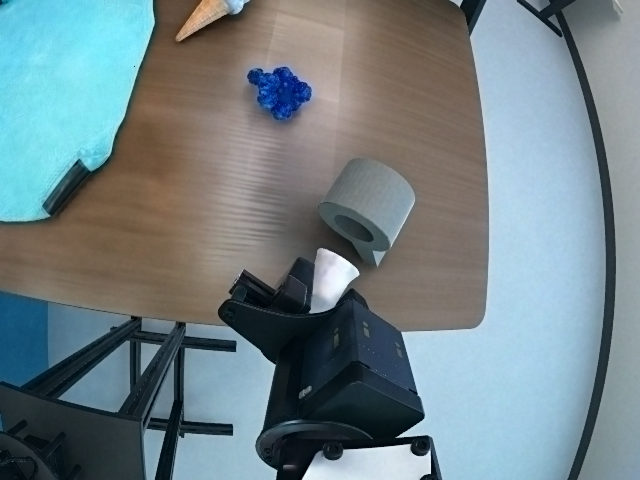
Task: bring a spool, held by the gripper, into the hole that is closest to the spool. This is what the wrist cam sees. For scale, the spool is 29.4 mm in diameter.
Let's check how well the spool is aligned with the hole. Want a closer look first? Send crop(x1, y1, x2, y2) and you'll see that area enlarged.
crop(270, 190, 460, 380)
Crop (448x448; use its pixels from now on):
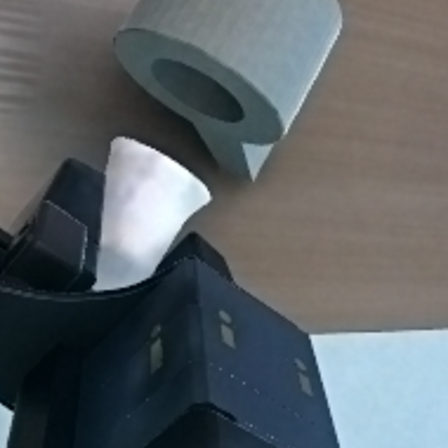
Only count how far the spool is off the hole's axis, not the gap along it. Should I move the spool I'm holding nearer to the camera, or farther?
I should move it farther.
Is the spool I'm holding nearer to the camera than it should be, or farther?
It's nearer than it should be.
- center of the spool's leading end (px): (162, 168)
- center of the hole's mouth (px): (196, 91)
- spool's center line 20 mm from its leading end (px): (121, 233)
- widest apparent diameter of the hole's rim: 108 px
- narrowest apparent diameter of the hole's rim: 36 px
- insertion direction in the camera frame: [0.52, -0.82, 0.25]
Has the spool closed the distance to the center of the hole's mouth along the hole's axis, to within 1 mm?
no
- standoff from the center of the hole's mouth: 30.9 mm
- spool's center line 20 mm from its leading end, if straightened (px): (122, 234)
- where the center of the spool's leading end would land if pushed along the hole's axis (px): (219, 73)
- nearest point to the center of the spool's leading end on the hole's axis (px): (143, 178)
